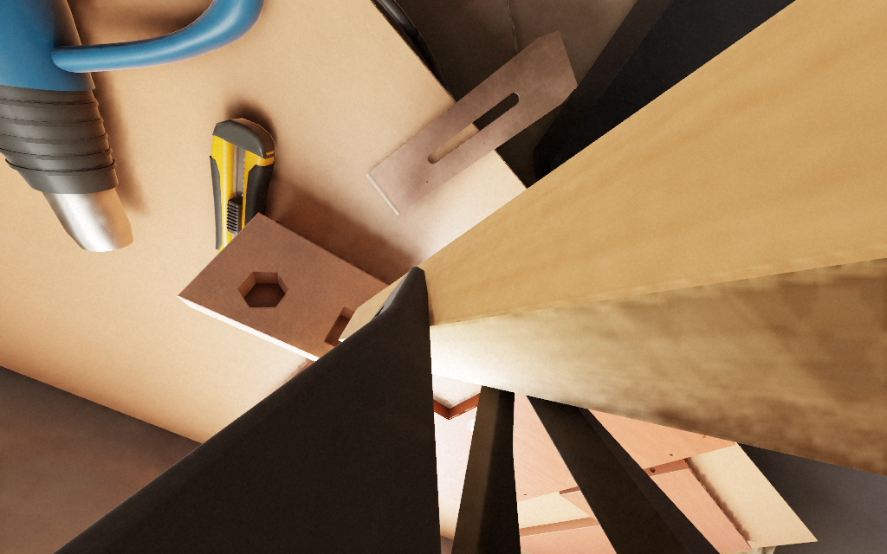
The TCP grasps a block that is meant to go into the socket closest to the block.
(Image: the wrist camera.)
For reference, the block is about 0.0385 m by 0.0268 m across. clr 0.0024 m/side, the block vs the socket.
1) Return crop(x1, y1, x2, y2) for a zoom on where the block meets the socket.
crop(260, 190, 460, 390)
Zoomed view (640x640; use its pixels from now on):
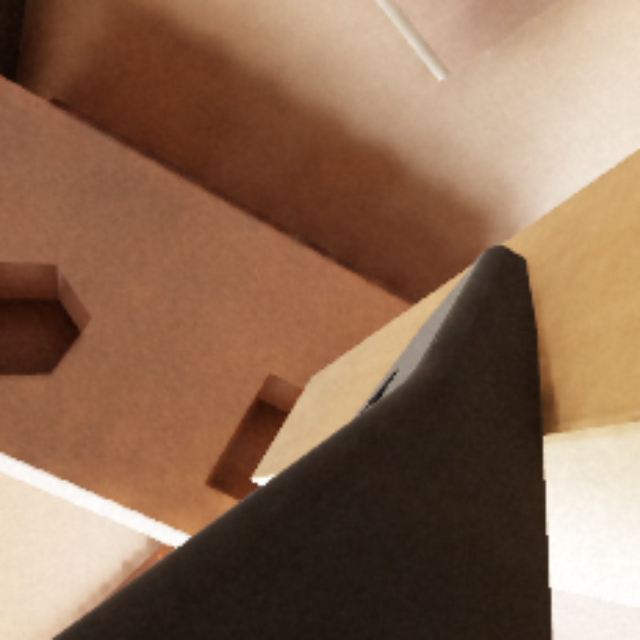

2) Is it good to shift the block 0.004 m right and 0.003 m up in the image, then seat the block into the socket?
No. That move goes the wrong way. Swing the block's tail end 7° up in the image, pivoting on its leading end. Shift the block 0.004 m left and 0.003 m up in the image. Then guide it straight in.

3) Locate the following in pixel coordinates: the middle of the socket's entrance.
(316, 464)

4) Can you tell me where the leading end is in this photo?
(356, 464)

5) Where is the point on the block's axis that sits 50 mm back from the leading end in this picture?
(414, 456)

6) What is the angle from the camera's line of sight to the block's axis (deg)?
12°

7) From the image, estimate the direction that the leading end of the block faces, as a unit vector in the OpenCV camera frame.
[-0.45, 0.22, 0.87]

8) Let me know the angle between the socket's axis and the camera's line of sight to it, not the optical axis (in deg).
14°

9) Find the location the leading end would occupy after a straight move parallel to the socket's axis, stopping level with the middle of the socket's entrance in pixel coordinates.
(332, 478)

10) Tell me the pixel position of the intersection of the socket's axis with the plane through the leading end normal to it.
(339, 448)

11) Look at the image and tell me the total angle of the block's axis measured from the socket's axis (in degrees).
7°
